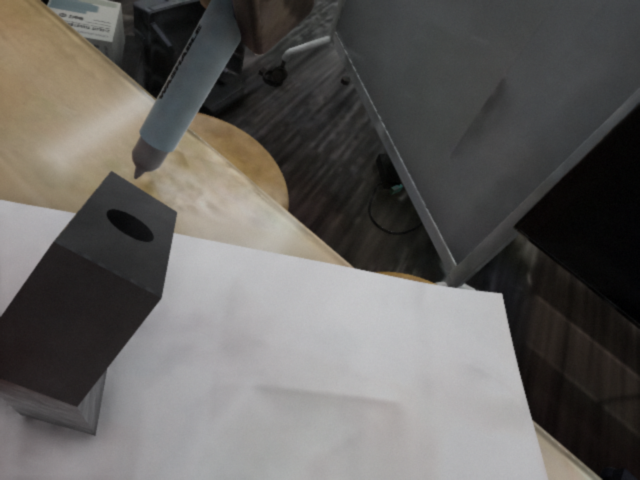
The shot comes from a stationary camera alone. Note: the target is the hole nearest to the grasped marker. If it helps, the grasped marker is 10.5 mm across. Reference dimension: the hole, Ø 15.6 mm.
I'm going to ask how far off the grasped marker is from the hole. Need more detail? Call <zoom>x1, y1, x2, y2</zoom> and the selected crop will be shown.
<zoom>0, 30, 230, 260</zoom>
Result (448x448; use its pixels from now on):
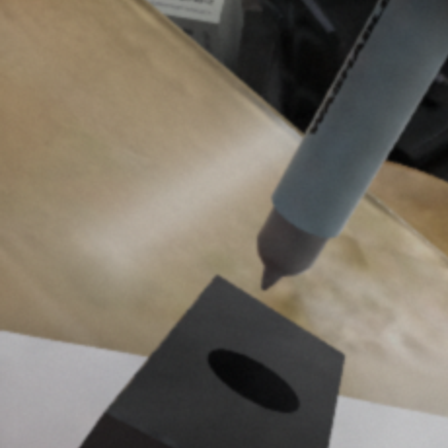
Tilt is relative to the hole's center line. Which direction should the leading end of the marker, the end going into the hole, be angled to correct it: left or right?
left
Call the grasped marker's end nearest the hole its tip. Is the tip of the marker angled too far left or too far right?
Too far right
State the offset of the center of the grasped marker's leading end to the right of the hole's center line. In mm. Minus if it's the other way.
-6.8
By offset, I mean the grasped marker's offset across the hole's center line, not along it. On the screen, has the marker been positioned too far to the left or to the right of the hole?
It has been positioned too far to the left.
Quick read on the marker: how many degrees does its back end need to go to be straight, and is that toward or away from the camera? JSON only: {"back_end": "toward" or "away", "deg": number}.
{"back_end": "away", "deg": 14.9}
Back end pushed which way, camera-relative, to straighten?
Away from the camera.
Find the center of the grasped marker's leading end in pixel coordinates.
(263, 289)
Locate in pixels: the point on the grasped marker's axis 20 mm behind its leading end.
(323, 185)
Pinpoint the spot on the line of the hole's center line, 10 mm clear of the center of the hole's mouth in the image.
(290, 332)
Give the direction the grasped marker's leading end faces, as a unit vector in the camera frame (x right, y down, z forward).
[-0.61, 0.68, 0.42]
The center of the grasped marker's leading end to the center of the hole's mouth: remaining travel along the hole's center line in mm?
13.6 mm
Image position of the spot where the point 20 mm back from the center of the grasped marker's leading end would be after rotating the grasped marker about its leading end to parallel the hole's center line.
(339, 183)
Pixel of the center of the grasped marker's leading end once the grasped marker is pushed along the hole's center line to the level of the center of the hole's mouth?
(214, 357)
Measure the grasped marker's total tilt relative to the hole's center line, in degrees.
15.4
